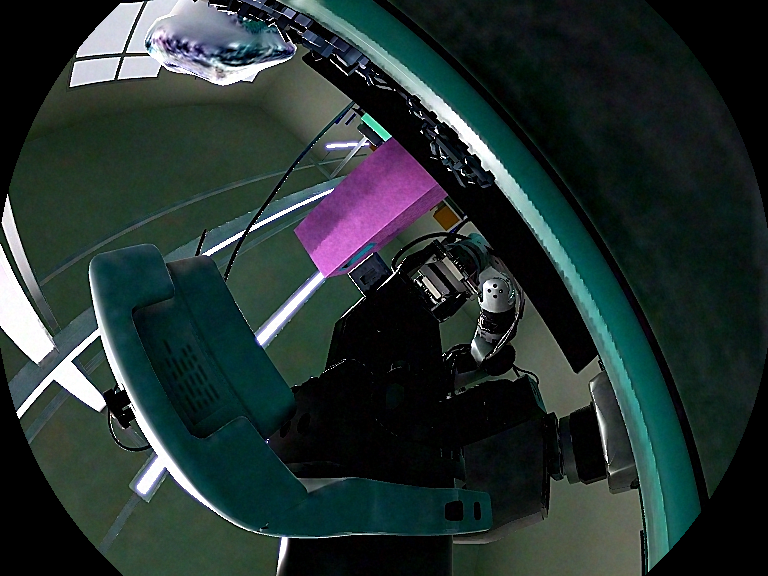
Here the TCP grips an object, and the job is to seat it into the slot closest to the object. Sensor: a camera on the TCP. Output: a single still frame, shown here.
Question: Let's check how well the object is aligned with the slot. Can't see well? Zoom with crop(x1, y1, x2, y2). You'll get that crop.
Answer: crop(310, 200, 410, 300)
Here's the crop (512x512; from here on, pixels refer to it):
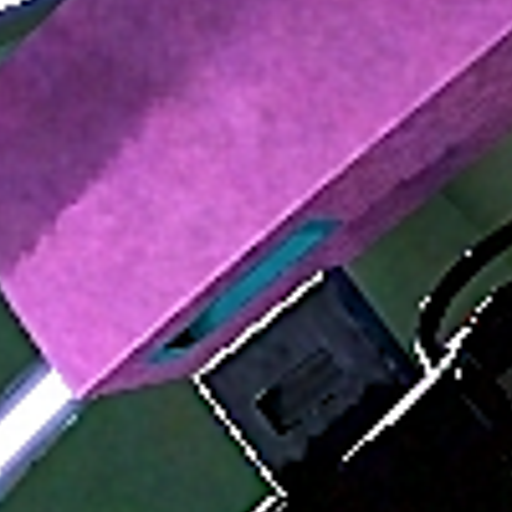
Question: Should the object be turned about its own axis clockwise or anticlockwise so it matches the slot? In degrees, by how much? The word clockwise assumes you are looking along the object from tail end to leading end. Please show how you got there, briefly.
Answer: Across its leading end, its midline runs from (202, 372) to (331, 266)
Matched to the slot, that would run from (202, 372) to (331, 266)
So it's rolled about 0°
Answer: 0°
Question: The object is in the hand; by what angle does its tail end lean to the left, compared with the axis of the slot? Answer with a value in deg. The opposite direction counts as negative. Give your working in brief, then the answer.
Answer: Leading end at (265, 320)
10 mm back along its center line: (322, 397)
If it were straight, that would be at (319, 398)
The difference has a component of 3.5 px to the right
At about 9.64 px/mm, that's 3.5 / 9.64 = 0.4 mm
Its tail end leans asin(0.4 / 10) = 2° that way, so its leading end points to the left
Answer: -2
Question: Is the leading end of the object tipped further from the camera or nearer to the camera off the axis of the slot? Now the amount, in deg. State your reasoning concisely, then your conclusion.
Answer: If it were straight, the object would be seen about 78° from end-on
It's seen about 85° from end-on
Its tail end leans 85 - 78 = 7° further from the camera, so its leading end points nearer to the camera
Answer: Nearer, 7°
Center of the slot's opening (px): (242, 292)
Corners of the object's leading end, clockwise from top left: (190, 377), (322, 270), (340, 263), (213, 366)
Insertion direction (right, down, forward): [-0.57, -0.82, 0.08]
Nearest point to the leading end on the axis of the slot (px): (267, 328)
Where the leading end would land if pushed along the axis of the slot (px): (239, 283)
